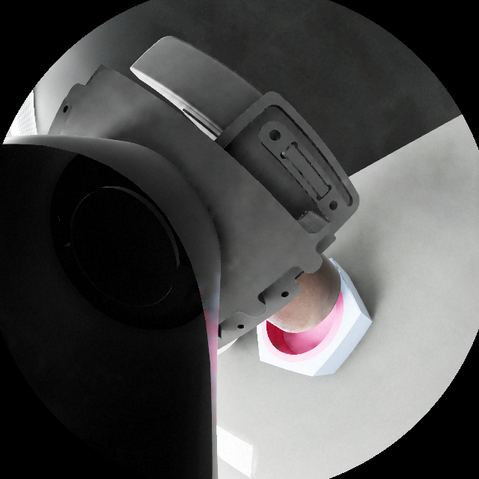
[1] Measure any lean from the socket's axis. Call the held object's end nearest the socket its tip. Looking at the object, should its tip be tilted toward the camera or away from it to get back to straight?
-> away
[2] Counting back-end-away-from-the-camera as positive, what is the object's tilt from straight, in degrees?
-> 6.6 degrees
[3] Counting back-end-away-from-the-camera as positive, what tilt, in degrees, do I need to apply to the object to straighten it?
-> -6.6 degrees
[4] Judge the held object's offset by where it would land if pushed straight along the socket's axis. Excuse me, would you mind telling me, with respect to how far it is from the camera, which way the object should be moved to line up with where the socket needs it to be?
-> Farther from the camera
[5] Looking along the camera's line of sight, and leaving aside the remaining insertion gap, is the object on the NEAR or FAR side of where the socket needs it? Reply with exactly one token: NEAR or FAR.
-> NEAR
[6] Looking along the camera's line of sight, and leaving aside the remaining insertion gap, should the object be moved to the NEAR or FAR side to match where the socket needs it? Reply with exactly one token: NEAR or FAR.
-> FAR
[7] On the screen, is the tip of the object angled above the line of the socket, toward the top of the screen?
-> No
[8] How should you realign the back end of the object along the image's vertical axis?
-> Tilt it down
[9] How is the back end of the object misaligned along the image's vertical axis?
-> Tilted up
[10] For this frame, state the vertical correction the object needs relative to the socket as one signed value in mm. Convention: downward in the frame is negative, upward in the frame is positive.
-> -20.2 mm
